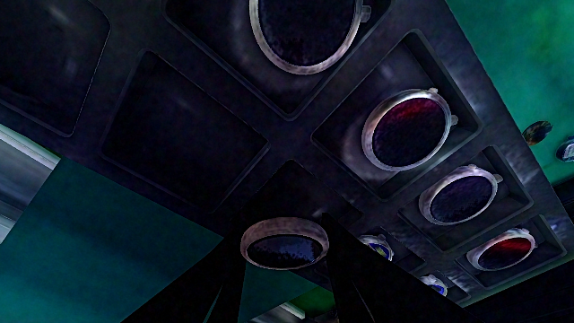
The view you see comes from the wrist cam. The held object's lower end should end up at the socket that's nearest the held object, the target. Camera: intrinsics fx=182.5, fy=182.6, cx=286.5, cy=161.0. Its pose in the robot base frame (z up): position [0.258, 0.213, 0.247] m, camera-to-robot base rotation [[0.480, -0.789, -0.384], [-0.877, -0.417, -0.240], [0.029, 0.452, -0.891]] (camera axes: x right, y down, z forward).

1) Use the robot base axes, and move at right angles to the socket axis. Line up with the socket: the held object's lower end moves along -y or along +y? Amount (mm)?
9.2 mm -y

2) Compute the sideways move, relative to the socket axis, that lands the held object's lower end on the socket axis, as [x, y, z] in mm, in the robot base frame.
[0.0, -9.2, 0.0]

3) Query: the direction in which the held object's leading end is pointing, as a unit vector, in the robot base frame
[0.19, 0.11, -0.97]

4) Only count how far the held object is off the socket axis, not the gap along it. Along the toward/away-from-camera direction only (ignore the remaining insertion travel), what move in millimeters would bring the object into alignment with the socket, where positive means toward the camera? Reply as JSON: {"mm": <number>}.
{"mm": -4.8}

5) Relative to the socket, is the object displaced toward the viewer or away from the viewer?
Toward the viewer

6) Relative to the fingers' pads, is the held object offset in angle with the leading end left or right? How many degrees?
0°

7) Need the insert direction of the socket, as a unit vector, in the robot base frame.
[0.00, 0.00, -1.00]

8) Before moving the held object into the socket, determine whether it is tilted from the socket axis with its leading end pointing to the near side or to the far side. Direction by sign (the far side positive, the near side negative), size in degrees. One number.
-13
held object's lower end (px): [284, 238]
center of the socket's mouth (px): [296, 220]
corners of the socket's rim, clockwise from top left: [290, 156], [367, 216], [301, 264], [226, 224]
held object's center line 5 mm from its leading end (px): [284, 247]
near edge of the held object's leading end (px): [281, 214]
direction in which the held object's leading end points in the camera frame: [-0.04, -0.64, 0.77]
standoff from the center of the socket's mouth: 17.4 mm
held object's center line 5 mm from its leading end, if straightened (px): [284, 246]
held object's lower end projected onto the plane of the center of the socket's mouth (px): [284, 215]
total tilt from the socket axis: 13°
